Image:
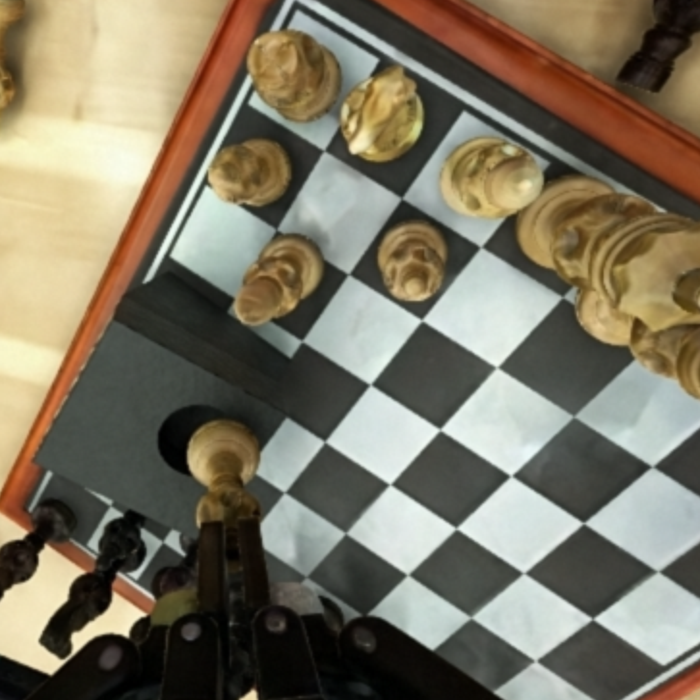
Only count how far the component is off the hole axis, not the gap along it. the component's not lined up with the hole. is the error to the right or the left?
to the right
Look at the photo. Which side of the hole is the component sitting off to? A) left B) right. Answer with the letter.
B
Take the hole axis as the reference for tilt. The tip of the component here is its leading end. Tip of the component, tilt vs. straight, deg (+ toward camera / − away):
-2°
